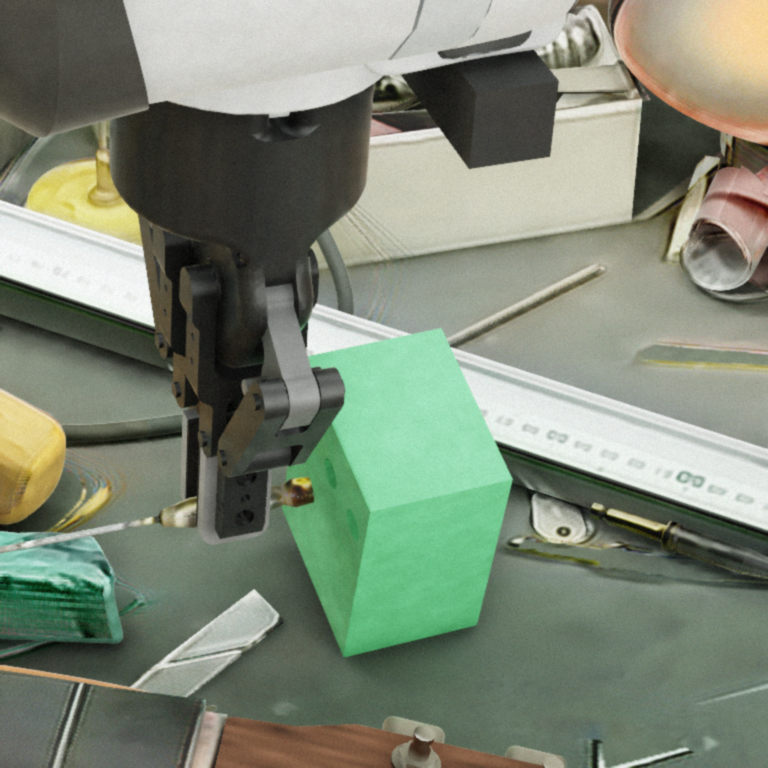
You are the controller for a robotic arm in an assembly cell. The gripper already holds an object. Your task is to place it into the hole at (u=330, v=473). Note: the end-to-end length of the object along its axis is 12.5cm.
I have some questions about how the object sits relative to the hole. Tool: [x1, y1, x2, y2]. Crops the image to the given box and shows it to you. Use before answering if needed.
[260, 430, 360, 530]
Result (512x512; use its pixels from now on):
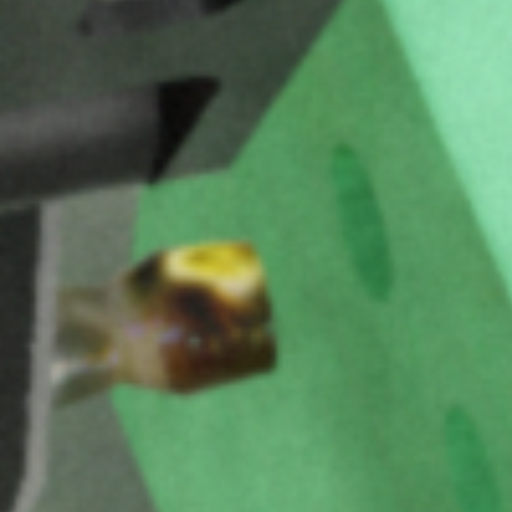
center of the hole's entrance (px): [362, 223]
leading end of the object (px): [269, 303]
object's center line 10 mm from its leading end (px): [118, 332]
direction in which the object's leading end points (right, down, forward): [0.93, -0.17, 0.32]
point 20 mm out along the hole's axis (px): [57, 291]
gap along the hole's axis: 4.9 mm
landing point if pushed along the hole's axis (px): [343, 286]
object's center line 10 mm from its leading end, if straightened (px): [118, 337]
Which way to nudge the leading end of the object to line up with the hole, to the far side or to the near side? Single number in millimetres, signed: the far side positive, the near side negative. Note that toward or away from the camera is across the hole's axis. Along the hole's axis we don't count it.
-7.2
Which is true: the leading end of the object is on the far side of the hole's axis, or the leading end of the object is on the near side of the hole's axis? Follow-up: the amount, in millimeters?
7.2 mm to the far side
